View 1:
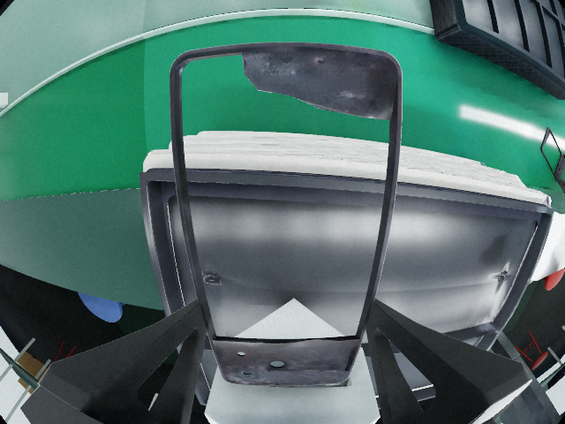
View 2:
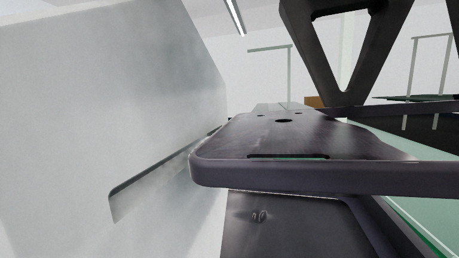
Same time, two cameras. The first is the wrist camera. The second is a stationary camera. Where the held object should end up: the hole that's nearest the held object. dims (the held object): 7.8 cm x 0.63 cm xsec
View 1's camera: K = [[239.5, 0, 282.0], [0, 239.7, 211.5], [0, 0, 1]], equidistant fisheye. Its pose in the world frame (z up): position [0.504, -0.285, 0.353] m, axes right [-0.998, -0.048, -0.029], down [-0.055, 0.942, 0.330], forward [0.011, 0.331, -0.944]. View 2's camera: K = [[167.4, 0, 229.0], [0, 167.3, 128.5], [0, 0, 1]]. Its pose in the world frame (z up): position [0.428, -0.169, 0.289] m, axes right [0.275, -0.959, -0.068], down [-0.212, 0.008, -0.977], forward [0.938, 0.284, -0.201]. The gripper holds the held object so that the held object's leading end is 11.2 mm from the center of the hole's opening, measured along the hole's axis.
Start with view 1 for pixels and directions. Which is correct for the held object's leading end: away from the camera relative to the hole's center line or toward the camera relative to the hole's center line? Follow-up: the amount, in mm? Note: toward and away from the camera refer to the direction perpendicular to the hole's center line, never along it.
Toward, 7.5 mm
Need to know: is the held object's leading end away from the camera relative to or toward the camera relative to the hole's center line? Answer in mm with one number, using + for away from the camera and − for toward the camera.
-7.5
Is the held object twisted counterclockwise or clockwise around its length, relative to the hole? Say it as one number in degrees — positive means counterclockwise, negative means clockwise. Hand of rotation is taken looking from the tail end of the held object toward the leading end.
2
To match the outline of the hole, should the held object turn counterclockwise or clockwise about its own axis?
Clockwise
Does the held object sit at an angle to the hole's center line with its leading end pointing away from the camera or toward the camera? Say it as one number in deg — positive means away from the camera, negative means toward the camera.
1
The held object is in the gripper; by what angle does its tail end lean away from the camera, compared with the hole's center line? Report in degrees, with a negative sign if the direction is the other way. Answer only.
-1
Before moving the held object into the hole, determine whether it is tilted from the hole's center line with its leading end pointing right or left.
Right
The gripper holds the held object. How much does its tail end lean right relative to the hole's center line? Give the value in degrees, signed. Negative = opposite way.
-3
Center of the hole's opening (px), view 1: [294, 382]
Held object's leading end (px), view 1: [285, 382]
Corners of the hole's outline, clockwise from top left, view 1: [236, 373], [350, 376], [352, 386], [234, 382]
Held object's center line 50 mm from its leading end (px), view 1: [286, 335]
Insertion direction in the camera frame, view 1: [-0.05, 0.94, 0.33]
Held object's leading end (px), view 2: [221, 132]
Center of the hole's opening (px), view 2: [194, 150]
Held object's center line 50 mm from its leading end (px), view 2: [346, 127]
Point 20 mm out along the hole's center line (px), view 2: [238, 151]
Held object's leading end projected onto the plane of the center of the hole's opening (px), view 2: [199, 132]
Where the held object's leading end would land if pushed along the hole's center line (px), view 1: [284, 390]
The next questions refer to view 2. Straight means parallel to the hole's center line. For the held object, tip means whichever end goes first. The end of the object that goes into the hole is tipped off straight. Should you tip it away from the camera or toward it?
away
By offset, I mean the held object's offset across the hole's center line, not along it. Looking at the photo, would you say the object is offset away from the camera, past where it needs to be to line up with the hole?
Yes
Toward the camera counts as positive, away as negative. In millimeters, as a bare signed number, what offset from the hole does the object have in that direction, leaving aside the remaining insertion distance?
-4.1
